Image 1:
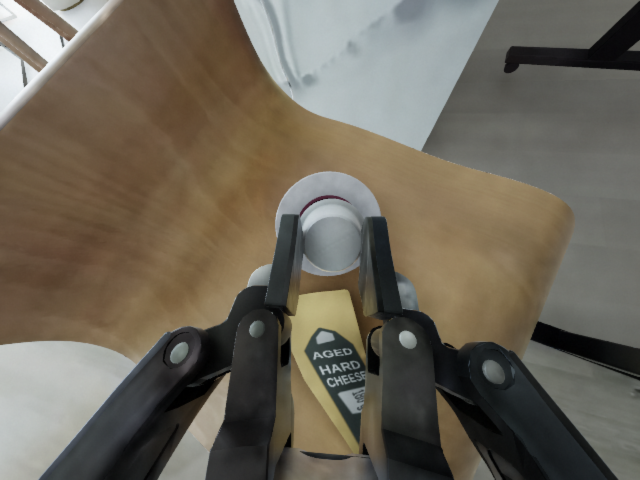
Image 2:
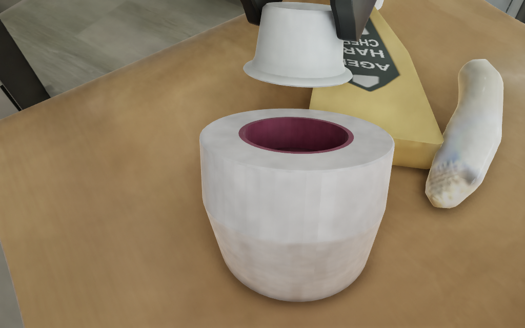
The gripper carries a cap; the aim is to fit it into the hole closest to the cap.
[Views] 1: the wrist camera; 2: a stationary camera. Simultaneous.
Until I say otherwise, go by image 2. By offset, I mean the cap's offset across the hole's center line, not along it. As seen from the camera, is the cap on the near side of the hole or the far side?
near
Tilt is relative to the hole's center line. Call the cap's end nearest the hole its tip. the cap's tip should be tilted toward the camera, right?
yes
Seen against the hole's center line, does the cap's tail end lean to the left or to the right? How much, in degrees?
right, 3°
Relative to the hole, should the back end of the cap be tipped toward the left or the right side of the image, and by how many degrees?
Toward the left side, 3 degrees
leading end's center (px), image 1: (331, 234)
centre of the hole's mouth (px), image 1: (328, 228)
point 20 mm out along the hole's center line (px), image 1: (331, 235)
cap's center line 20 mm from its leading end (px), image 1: (332, 243)
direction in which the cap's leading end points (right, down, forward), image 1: [0.03, -0.24, 0.97]
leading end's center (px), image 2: (297, 72)
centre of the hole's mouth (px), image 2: (295, 132)
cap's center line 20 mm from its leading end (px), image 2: (302, 13)
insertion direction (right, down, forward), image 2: [-0.01, 0.92, 0.39]
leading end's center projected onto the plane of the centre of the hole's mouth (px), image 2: (294, 134)
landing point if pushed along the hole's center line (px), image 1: (328, 225)
